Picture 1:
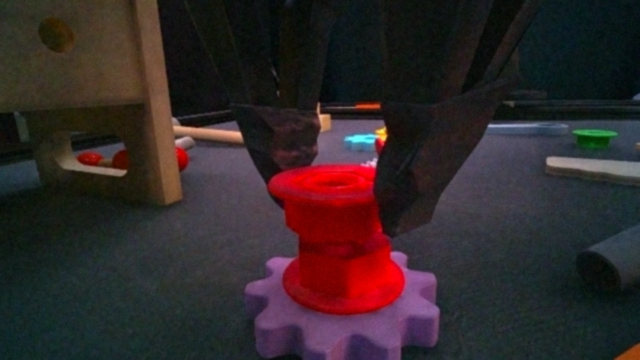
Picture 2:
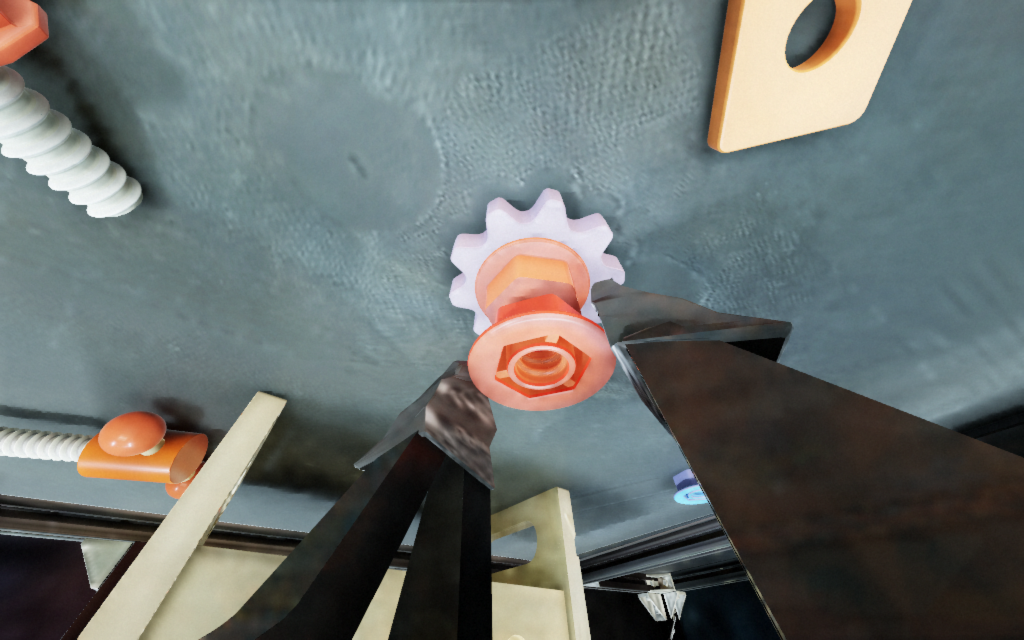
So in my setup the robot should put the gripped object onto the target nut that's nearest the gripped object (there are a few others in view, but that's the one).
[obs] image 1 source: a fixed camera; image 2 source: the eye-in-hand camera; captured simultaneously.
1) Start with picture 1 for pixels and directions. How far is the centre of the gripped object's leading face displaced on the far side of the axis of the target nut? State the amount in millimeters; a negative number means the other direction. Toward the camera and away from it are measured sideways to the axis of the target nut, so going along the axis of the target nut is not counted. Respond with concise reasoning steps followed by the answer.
Picture 1: leading end at (335, 223), target nut at (343, 236)
Picture 2: leading end at (537, 333), target nut at (534, 316)
Let g be the gap along the axis, d the offset away from picture 1's camera, and s the offset to the right in picture 1
s ≈ -2.1 mm
In picture 1 it looks 3.5 mm out along the axis: 0.91 g + 0.41 d = 3.5
In picture 2 it looks 0.3 mm across the axis (right is positive): -0.93 d + 0.38 s = 0.3
Solving: g = 4.4 mm, d = -1.2 mm
Answer: -1.2
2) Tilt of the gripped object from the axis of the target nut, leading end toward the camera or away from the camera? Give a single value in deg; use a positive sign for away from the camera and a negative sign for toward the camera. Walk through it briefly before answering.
If it were straight, the gripped object would be seen about 68° from end-on
It's seen about 68° from end-on
Its back end leans 68 - 68 = 0°
Answer: 0
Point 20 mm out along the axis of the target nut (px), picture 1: (342, 166)
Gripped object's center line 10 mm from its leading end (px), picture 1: (334, 188)
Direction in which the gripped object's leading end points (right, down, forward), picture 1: [0.02, 0.97, 0.25]
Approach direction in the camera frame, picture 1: [0.03, 0.96, 0.26]
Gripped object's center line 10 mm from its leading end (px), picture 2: (540, 362)
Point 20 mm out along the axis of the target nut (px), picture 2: (541, 374)
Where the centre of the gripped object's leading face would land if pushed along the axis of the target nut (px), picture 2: (536, 322)
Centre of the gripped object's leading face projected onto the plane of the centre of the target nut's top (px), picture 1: (335, 238)
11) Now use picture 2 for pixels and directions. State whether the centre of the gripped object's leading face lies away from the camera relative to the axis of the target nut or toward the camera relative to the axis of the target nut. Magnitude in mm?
2.4 mm away
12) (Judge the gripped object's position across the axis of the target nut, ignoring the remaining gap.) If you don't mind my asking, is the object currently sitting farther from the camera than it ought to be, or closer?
farther
